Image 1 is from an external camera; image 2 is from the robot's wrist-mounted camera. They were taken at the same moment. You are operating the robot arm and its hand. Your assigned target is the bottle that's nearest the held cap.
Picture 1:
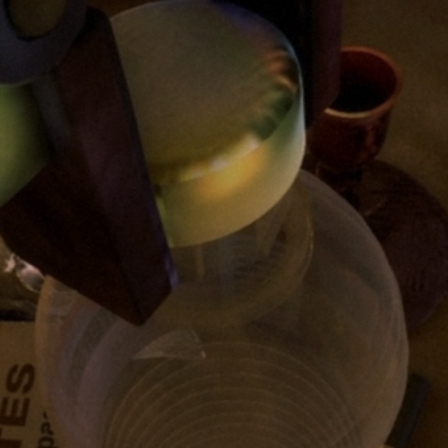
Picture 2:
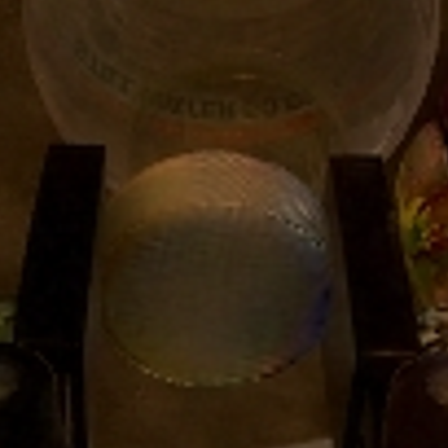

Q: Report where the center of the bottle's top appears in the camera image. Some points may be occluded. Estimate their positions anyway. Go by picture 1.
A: x=198, y=172

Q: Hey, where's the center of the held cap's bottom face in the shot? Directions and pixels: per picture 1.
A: x=179, y=149

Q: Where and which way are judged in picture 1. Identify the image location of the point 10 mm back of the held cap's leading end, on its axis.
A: x=165, y=84

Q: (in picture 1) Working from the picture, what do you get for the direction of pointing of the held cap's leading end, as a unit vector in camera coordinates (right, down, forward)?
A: [0.18, 0.52, 0.83]

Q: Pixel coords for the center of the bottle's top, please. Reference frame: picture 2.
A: x=238, y=207

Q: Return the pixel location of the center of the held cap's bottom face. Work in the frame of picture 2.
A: x=214, y=248

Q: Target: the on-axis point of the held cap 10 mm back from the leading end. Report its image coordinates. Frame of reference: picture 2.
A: x=215, y=301

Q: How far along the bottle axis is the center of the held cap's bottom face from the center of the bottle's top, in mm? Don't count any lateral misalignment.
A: 7.7 mm

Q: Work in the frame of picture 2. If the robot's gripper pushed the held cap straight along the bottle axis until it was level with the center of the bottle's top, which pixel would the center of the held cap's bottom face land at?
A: x=213, y=208

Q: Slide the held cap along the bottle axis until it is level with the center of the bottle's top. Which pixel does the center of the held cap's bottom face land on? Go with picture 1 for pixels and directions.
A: x=185, y=190

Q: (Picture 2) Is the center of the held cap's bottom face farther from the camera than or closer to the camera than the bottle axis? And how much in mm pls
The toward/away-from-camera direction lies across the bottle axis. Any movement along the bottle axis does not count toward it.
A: Farther, 0.1 mm

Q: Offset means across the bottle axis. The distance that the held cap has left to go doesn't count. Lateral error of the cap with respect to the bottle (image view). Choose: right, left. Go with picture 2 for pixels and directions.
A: Left

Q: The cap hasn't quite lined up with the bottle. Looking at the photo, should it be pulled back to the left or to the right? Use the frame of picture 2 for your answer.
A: It should be pulled back to the right.

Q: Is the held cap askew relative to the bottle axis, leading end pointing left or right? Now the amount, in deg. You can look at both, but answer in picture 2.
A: 0°

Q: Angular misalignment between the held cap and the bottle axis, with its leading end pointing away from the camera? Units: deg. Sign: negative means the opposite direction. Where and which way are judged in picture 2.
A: 4

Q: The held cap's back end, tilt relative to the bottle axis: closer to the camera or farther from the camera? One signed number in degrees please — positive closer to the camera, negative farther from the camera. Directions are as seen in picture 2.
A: 4
